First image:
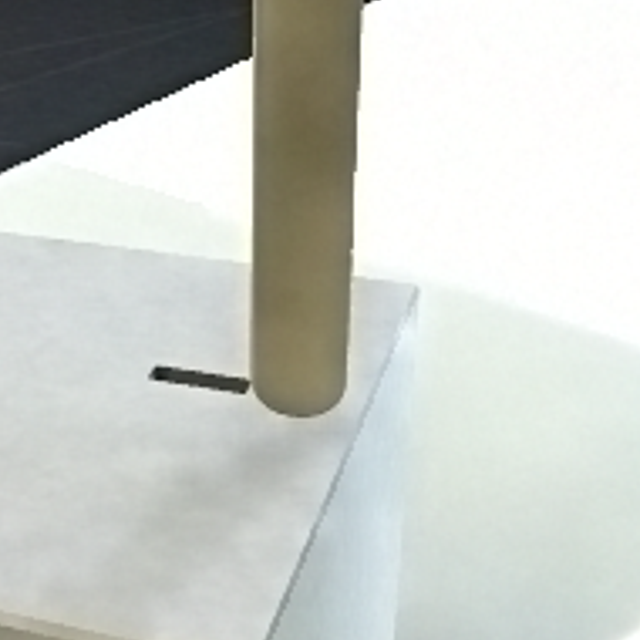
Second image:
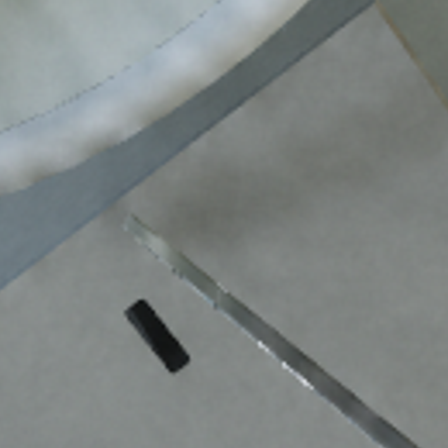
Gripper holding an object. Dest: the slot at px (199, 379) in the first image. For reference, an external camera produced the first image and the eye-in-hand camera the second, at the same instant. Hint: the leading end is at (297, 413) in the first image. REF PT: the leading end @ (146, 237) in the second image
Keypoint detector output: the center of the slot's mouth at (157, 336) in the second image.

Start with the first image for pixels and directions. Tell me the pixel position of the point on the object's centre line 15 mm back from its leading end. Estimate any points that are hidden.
(302, 229)

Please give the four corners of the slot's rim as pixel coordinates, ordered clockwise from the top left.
(155, 364), (253, 379), (245, 394), (146, 379)

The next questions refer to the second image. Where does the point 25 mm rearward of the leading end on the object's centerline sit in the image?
(234, 310)

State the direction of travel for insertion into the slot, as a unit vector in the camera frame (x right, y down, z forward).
[-0.20, -0.30, 0.93]

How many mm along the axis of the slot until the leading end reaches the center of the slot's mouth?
1.2 mm

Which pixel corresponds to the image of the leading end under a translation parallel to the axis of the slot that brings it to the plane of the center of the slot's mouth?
(143, 233)

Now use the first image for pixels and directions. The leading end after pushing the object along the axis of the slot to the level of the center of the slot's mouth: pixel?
(297, 427)

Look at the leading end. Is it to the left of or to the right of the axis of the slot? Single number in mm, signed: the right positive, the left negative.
6.8

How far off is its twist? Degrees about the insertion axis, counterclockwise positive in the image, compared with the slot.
+10

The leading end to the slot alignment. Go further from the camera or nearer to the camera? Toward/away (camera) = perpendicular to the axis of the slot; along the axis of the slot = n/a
further

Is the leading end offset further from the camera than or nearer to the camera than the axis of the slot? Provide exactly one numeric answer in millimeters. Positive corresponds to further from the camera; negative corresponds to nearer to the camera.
-6.1

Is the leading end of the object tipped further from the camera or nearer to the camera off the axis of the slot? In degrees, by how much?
5 degrees further

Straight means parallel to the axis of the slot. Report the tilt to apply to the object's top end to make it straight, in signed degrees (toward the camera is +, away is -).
-5°
